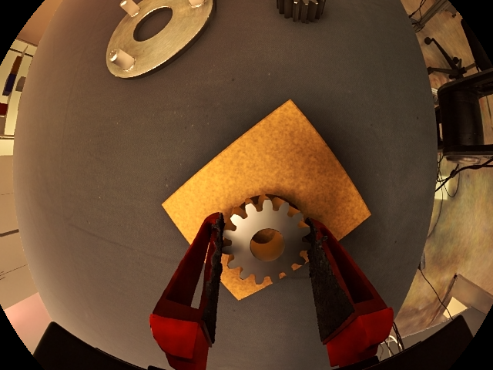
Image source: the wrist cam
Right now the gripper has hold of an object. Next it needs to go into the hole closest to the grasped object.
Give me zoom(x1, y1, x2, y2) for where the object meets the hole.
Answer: zoom(200, 140, 340, 280)
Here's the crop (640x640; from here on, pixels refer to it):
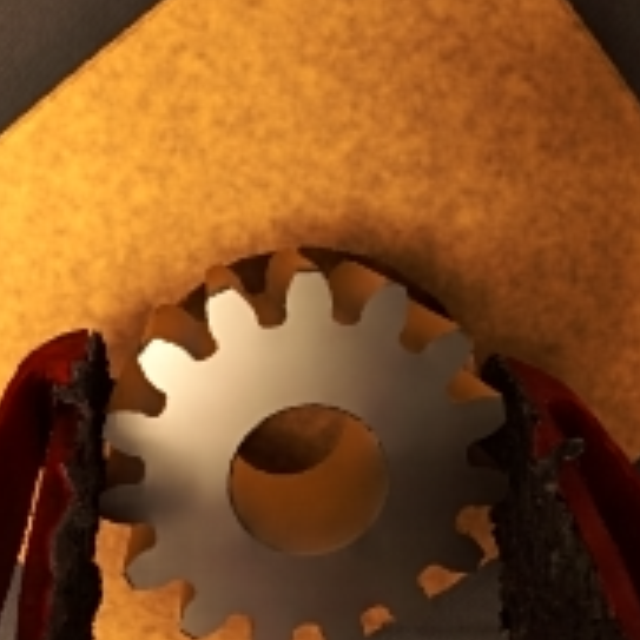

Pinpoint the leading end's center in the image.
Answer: [285, 416]

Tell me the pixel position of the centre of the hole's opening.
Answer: [308, 419]

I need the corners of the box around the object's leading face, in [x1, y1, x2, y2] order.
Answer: [118, 248, 446, 566]

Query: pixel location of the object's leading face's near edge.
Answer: [310, 250]

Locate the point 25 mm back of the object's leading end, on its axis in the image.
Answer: [309, 481]

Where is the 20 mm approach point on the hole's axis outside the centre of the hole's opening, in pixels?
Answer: [299, 478]

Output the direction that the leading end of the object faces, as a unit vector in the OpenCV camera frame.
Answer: [-0.01, -0.02, 1.00]

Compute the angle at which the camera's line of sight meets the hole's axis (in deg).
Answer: 19 degrees

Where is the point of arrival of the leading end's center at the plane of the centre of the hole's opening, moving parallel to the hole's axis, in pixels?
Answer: [287, 406]

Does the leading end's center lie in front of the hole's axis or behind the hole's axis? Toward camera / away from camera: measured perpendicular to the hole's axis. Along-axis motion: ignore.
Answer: In front

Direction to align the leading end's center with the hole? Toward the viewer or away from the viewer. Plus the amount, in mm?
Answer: Away, 1.4 mm

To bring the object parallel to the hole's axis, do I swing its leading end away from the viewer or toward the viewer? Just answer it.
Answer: Toward

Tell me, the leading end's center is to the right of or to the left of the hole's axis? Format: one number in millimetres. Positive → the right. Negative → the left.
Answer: -2.9

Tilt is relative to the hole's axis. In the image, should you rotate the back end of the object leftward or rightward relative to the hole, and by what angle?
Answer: Leftward, 9°

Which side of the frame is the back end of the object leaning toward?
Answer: Right
